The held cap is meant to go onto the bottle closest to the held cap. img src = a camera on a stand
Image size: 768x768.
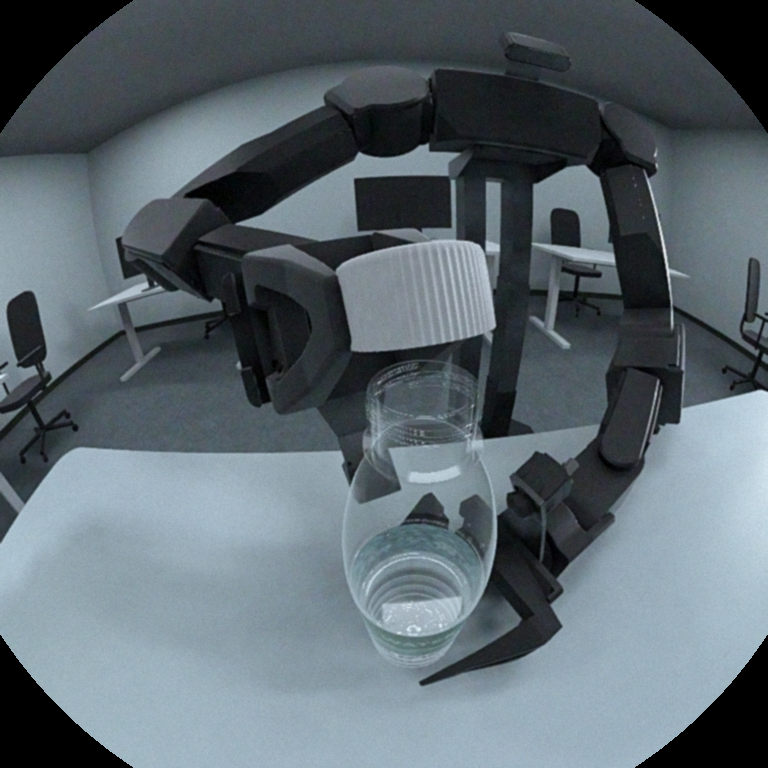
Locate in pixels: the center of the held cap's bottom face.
x=421, y=334
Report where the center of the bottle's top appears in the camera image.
x=424, y=385
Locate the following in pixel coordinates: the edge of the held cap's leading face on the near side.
x=417, y=347
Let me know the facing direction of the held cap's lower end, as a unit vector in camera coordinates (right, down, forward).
[0.18, 0.95, 0.26]
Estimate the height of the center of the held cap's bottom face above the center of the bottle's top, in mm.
14 mm
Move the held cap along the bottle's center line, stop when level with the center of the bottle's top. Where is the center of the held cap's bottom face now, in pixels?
x=421, y=389
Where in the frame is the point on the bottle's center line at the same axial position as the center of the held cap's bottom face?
x=424, y=330
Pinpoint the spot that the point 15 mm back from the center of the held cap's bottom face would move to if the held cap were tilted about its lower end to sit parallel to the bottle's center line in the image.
x=420, y=264
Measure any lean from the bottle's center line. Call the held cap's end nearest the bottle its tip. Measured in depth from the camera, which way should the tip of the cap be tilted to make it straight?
Away from the camera
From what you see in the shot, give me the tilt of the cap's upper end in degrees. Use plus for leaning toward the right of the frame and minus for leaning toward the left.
-8.7°
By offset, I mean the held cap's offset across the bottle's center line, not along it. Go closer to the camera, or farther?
Farther.
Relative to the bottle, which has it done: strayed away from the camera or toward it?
toward
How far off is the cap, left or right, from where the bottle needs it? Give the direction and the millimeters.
1 mm left
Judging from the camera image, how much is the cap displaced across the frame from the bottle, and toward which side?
1 mm toward the left
